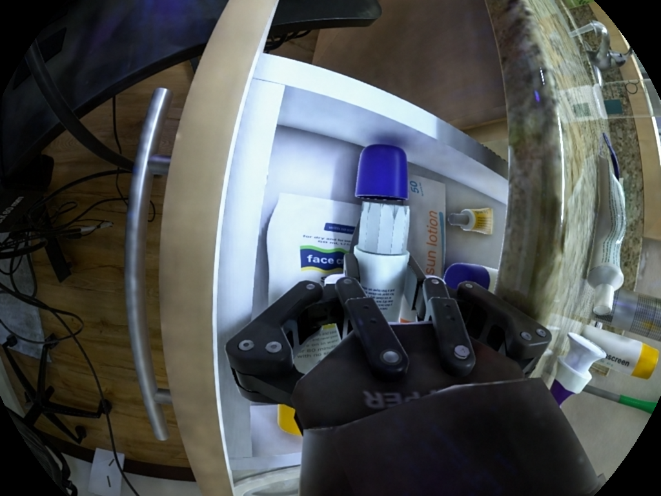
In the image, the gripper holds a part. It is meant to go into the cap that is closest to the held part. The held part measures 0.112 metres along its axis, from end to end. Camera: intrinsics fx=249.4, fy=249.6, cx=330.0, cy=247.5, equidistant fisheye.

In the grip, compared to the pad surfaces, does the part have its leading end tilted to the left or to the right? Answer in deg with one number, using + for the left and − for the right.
-2

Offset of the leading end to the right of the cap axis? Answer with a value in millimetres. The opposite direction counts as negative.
3.0

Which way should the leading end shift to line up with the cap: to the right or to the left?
Left

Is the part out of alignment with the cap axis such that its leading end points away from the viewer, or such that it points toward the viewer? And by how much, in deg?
4° toward

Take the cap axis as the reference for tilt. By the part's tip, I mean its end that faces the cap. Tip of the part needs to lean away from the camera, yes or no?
Yes

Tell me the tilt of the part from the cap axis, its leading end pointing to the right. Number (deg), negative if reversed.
1

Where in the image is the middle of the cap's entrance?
(381, 197)

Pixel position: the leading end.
(385, 203)

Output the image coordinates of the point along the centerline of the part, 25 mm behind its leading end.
(382, 241)

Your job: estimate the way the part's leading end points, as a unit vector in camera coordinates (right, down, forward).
[0.06, -0.97, -0.21]

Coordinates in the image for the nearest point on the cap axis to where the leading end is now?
(381, 203)

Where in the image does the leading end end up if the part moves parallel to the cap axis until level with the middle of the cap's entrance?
(386, 197)

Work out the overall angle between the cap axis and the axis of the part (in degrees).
4
